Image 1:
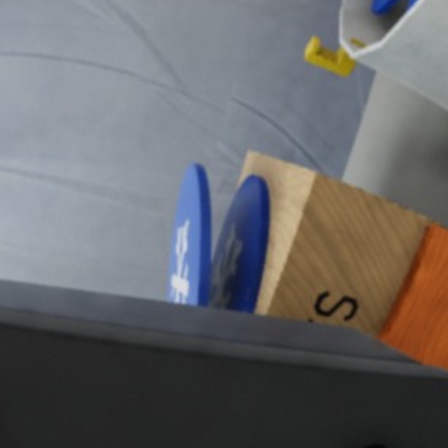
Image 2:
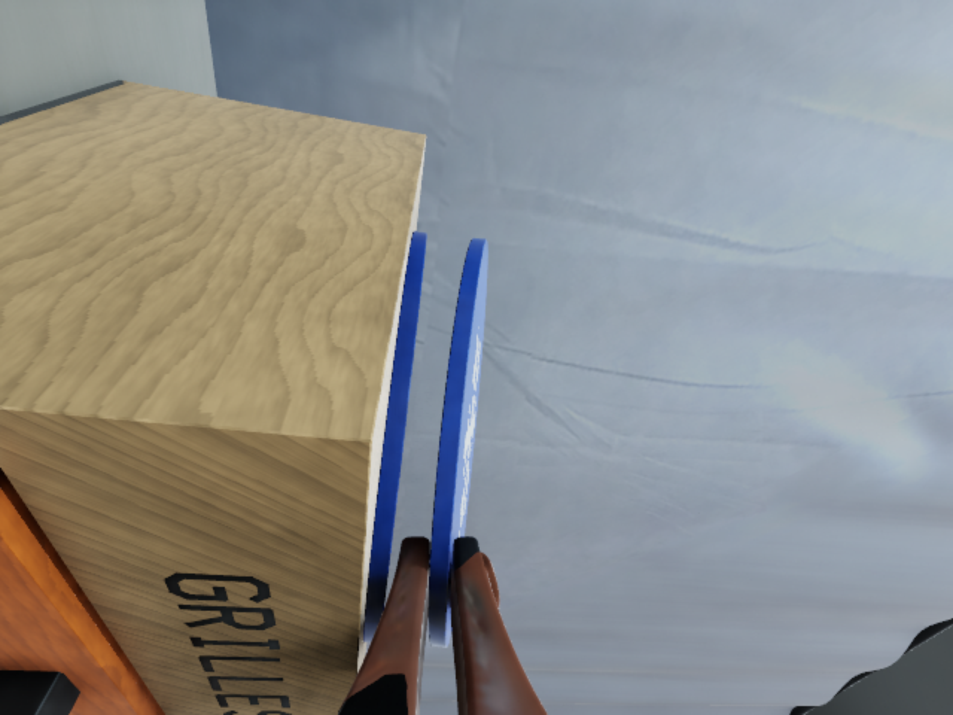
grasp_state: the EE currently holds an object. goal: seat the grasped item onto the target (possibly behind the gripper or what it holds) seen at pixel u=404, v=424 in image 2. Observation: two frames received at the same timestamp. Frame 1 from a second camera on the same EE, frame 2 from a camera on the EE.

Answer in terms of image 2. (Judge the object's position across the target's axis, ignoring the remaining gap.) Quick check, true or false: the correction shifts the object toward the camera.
False
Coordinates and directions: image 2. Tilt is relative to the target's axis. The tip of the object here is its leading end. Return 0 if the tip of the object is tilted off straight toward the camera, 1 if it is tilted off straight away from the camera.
1
